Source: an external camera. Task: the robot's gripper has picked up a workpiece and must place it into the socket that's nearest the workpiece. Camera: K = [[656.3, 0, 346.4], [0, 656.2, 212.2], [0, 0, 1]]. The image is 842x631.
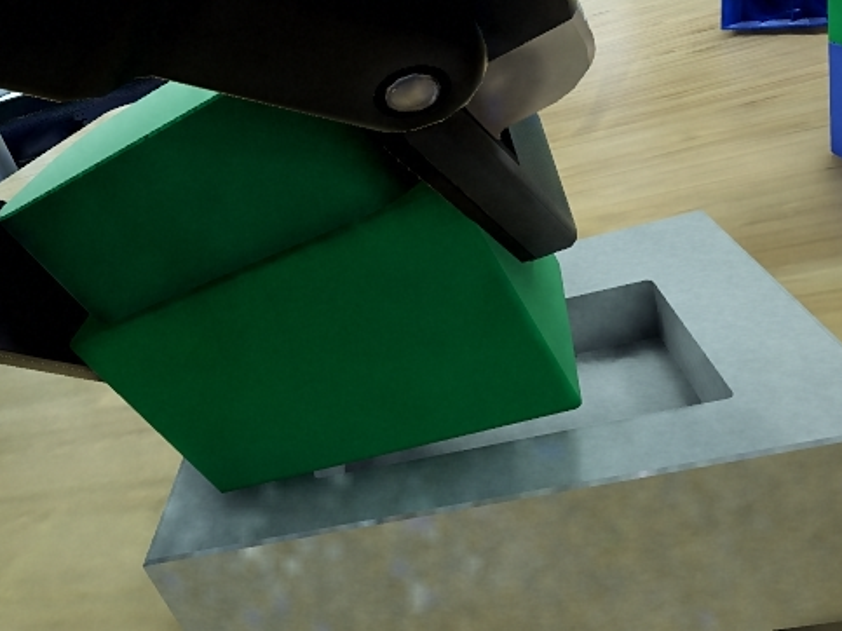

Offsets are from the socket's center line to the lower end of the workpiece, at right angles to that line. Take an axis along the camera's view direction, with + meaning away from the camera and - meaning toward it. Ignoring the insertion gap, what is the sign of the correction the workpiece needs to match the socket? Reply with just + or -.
+
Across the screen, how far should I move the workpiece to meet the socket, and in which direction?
18.2 mm to the right
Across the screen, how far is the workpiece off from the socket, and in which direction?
18.2 mm to the left
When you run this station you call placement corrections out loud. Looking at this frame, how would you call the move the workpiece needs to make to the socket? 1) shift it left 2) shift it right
2
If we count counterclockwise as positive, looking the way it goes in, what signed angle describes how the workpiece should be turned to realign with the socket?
10°
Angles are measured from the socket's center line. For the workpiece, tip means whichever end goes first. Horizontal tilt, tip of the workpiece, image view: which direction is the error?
Right
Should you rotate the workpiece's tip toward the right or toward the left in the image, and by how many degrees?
Toward the left, 14°
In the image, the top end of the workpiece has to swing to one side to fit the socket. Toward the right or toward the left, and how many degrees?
Toward the right, 14°
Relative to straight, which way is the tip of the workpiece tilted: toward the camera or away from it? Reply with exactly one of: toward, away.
away
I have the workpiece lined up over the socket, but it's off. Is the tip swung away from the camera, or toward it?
Away from the camera.
